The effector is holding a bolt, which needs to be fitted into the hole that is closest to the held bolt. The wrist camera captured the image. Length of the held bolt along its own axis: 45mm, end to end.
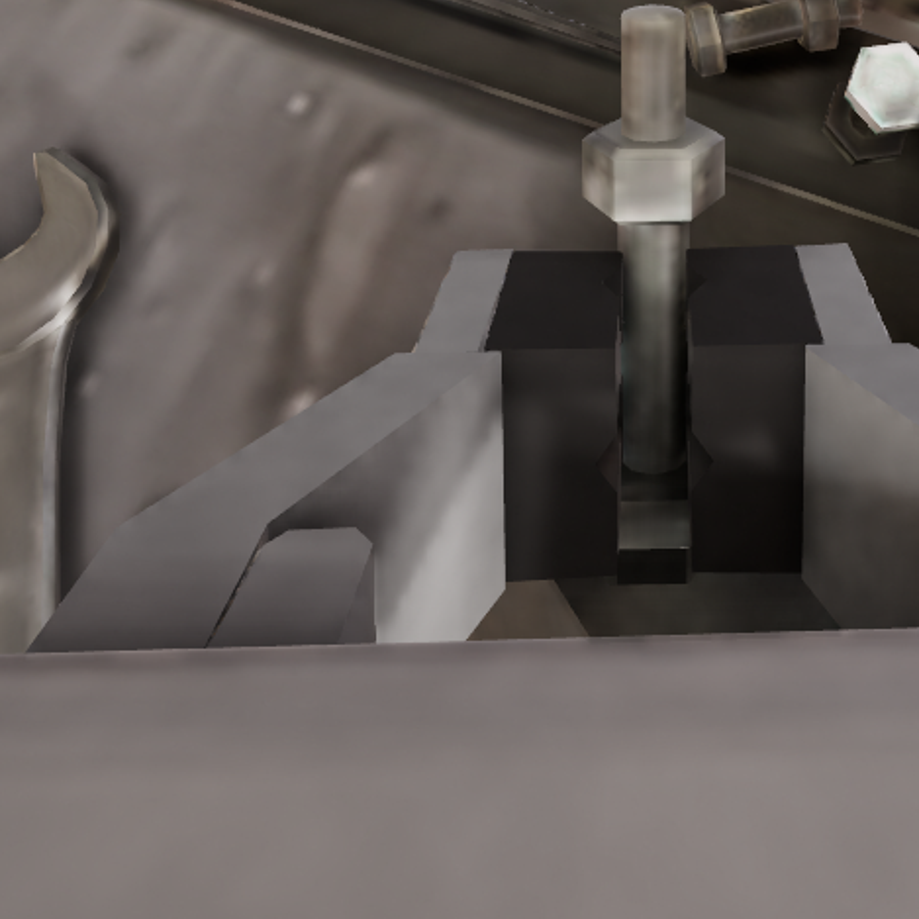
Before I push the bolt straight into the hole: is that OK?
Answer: Not yet. Tilt the bolt's rear end 3.5° away from the viewer, pivoting on its leading end. Then slide it straight in.
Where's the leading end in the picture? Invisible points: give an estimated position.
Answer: [654, 509]
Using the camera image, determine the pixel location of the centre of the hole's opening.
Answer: [650, 536]
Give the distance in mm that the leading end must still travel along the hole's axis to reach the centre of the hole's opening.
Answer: 3 mm
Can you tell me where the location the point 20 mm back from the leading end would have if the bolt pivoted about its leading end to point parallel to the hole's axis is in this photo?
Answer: [653, 280]
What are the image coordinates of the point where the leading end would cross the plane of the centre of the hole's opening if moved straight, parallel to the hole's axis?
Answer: [654, 538]
